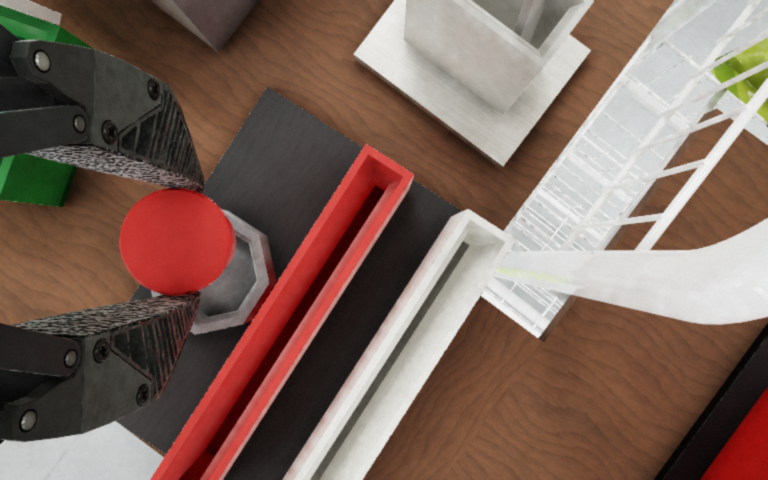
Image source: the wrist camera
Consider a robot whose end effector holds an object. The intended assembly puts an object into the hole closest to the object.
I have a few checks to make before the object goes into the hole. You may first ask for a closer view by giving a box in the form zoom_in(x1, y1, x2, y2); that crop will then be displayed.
zoom_in(110, 150, 400, 440)
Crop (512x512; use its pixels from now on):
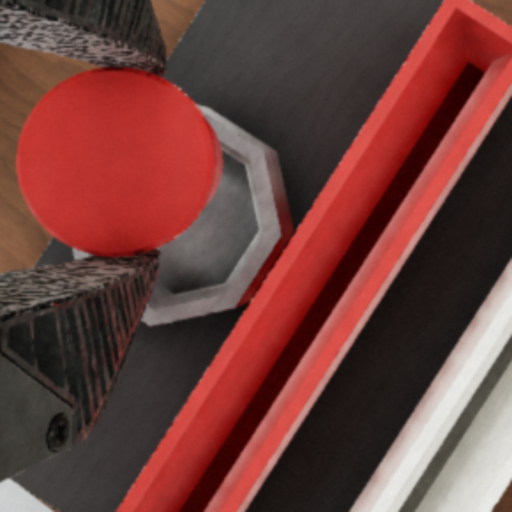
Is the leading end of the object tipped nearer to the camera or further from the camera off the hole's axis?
further
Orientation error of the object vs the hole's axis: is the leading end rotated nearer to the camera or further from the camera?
further
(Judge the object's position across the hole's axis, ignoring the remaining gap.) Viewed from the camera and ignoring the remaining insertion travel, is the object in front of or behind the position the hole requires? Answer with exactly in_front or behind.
in_front
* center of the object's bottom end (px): [156, 162]
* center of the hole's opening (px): [171, 214]
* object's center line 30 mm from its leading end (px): [120, 161]
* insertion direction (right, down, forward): [0.01, 0.01, 1.00]
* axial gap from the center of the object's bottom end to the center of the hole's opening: 11 mm
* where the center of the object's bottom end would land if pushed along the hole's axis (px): [172, 162]
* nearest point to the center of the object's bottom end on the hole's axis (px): [155, 216]
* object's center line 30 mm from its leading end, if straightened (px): [104, 161]
